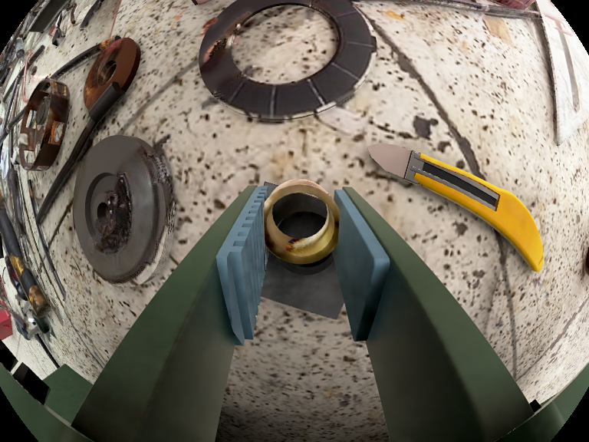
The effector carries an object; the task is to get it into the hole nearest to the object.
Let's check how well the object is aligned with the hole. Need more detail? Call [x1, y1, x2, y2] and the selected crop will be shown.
[200, 120, 410, 330]
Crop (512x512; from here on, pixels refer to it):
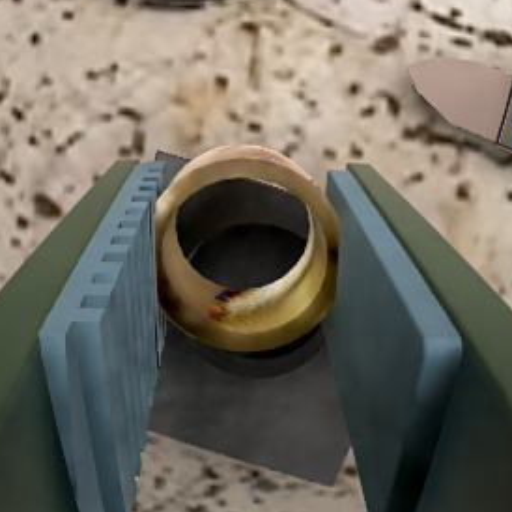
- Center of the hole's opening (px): (255, 303)
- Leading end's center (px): (242, 227)
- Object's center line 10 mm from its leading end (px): (243, 243)
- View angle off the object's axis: 13 degrees
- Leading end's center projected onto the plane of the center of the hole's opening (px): (245, 223)
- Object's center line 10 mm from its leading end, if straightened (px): (237, 233)
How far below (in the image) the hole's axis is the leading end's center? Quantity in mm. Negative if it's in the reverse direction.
-13.5
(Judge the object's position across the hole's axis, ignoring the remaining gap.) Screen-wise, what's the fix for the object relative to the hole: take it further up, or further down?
Take it further down on the screen.
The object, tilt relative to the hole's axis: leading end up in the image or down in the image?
Up
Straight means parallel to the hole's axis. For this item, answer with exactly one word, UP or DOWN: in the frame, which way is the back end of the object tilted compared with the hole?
DOWN
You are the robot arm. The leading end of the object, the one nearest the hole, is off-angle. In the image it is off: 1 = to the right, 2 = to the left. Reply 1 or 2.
2
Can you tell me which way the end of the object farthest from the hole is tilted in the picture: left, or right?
Right
